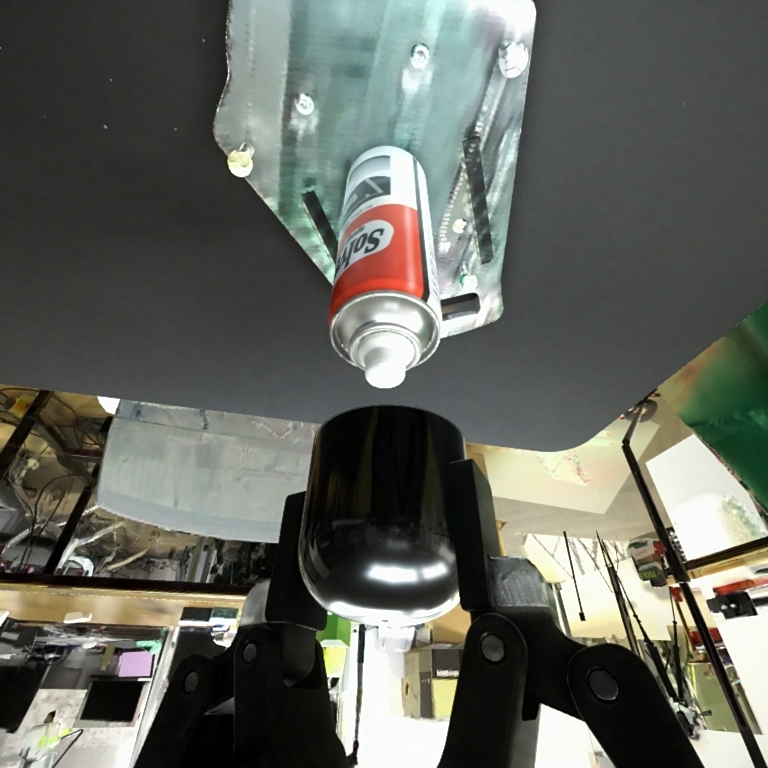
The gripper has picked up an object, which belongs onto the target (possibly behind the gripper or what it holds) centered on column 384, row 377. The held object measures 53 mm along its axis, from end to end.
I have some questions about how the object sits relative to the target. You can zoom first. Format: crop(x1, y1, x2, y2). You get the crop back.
crop(200, 300, 610, 710)
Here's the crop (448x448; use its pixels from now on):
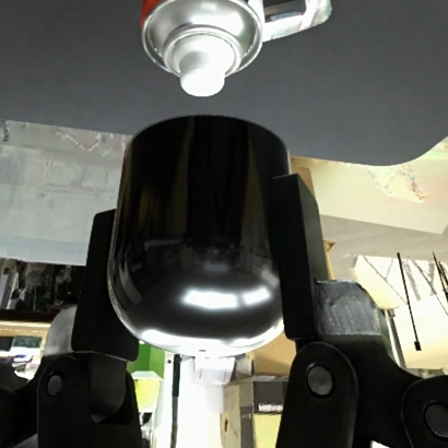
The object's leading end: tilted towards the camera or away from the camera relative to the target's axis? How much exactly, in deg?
away, 1°
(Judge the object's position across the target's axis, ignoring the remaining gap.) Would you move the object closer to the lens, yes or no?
No
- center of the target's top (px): (201, 84)
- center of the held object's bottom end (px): (206, 162)
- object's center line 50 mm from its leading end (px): (202, 338)
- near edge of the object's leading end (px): (207, 113)
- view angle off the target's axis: 51°
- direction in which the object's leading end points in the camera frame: [0.03, -0.77, 0.63]
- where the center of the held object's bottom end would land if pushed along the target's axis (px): (206, 76)
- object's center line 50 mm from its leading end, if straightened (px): (206, 339)
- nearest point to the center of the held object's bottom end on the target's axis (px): (201, 168)
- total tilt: 2°
